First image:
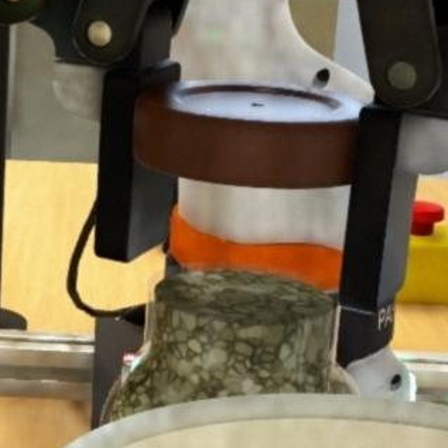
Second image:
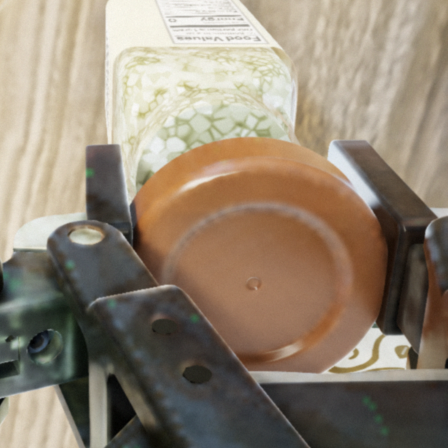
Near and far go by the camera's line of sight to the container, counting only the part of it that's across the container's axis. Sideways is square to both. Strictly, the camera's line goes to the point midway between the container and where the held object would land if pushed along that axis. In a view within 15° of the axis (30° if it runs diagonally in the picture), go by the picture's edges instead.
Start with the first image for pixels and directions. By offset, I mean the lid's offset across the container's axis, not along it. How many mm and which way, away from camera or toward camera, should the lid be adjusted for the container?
2 mm away from the camera.
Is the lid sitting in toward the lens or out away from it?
in
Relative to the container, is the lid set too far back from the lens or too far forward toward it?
Too far forward toward the lens, 2 mm.
